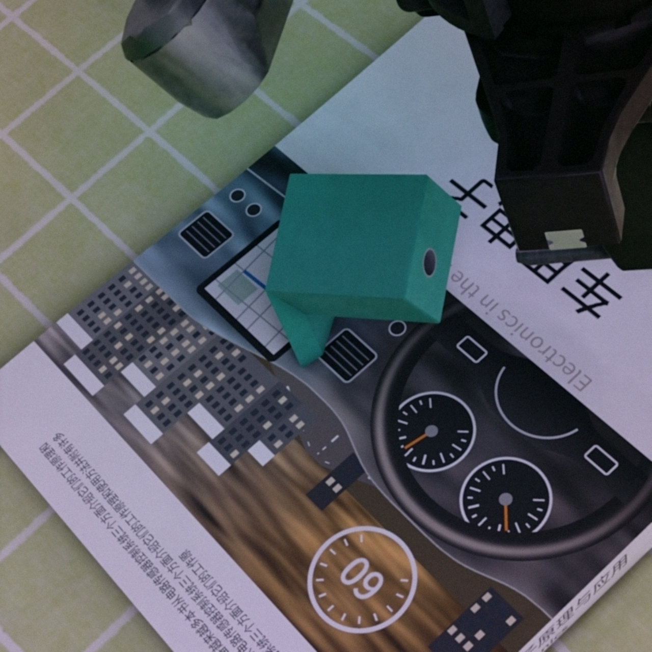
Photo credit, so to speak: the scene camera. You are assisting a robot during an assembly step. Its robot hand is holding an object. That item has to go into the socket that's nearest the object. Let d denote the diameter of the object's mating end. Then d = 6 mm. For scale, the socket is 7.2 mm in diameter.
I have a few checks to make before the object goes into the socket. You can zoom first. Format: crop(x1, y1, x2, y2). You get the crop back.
crop(390, 140, 650, 400)
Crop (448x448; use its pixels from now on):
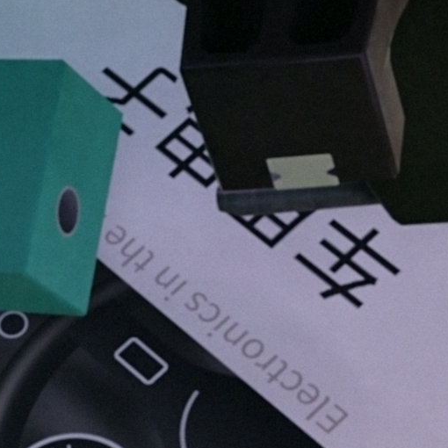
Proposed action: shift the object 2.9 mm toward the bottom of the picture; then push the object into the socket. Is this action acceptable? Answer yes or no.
No. Swing the object's back end 7° toward the bottom of the picture and 8° nearer to the camera, pivoting on its leading end. Then make that move, and slide it straight in.
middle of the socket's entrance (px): [68, 211]
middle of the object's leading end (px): [219, 198]
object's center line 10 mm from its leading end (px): [282, 193]
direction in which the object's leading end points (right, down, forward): [-0.92, 0.07, 0.40]
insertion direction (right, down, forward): [-0.86, -0.06, 0.51]
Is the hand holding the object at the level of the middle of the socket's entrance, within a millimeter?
no
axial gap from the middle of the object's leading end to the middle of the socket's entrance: 25.9 mm
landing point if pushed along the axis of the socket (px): [70, 193]
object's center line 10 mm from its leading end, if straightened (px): [280, 201]
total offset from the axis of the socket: 2.9 mm
